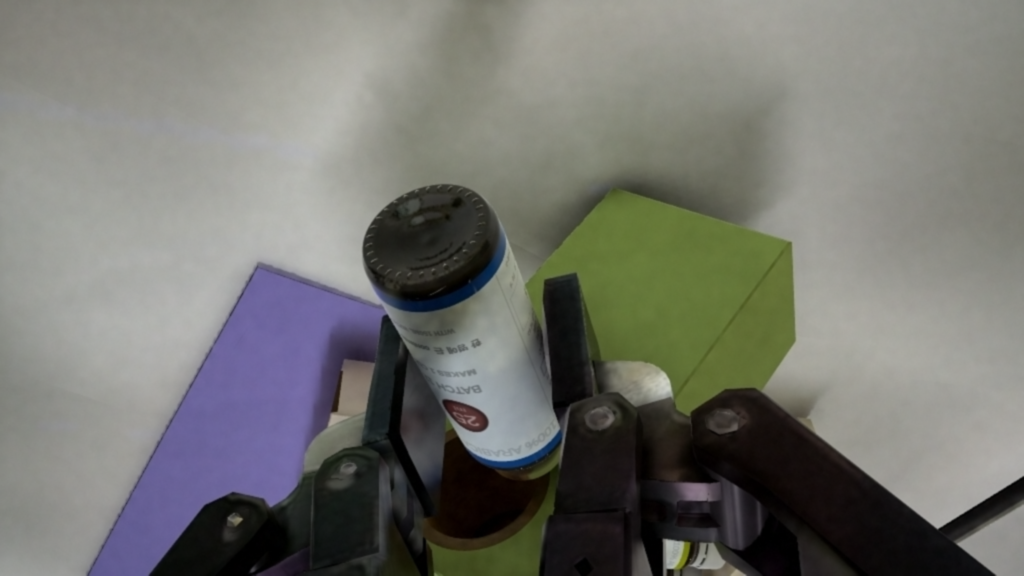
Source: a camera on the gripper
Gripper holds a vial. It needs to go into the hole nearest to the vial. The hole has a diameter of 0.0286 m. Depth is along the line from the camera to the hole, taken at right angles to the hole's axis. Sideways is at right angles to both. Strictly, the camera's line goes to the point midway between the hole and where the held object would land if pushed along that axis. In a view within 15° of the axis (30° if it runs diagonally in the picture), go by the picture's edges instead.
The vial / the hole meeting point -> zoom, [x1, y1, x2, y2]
[310, 50, 830, 570]
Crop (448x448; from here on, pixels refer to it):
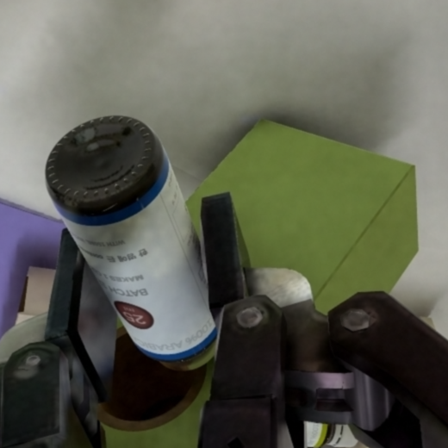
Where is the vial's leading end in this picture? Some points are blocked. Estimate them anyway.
(186, 338)
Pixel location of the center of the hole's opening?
(143, 371)
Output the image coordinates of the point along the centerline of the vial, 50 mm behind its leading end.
(129, 219)
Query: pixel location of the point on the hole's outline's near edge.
(161, 414)
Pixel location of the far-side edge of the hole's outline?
(127, 332)
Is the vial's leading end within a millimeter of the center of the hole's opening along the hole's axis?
No
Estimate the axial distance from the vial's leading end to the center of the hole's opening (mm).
9 mm
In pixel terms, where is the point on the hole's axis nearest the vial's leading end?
(134, 354)
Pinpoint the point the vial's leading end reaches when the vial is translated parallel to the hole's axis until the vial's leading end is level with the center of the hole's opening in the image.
(193, 356)
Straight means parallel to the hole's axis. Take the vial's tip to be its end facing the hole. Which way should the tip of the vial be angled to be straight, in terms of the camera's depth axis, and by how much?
Toward the camera, 3.8°
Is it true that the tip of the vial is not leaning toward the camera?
Yes
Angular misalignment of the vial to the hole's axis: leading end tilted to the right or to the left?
Right
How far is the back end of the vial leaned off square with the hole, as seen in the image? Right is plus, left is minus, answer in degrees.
-2.0°
